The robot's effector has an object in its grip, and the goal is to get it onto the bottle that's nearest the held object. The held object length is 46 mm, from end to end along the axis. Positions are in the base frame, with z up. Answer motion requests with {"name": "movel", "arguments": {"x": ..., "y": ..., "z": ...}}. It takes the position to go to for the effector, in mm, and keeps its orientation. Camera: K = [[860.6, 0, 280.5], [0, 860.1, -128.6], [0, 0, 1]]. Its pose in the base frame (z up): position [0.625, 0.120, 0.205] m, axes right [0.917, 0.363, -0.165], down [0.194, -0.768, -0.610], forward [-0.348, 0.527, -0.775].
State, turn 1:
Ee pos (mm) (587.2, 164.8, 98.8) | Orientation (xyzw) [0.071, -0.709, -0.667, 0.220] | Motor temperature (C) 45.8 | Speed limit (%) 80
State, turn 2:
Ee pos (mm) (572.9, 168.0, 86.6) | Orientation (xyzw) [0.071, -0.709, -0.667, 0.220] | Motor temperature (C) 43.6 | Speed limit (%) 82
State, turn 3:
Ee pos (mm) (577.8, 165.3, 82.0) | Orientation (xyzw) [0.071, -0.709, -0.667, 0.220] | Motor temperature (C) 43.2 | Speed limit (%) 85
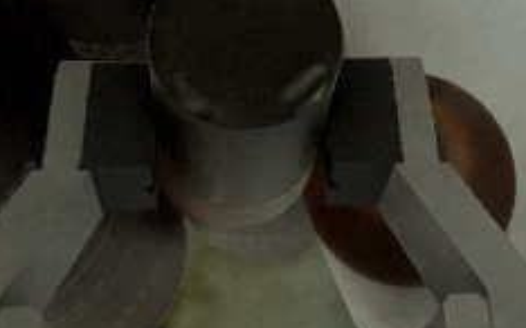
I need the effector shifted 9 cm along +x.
{"name": "movel", "arguments": {"x": 667.8, "y": 165.3, "z": 82.0}}

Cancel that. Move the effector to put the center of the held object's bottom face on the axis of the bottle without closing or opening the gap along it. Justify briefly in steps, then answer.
Now at (577.8, 165.3, 82.0)
Move by (25.2, 13.8, 0.0)
x: 577.8 + 25.2 = 603.0
y: 165.3 + 13.8 = 179.1
z: 82.0 + 0.0 = 82.0
Answer: {"name": "movel", "arguments": {"x": 603.0, "y": 179.1, "z": 82.0}}

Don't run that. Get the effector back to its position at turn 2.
{"name": "movel", "arguments": {"x": 572.9, "y": 168.0, "z": 86.6}}
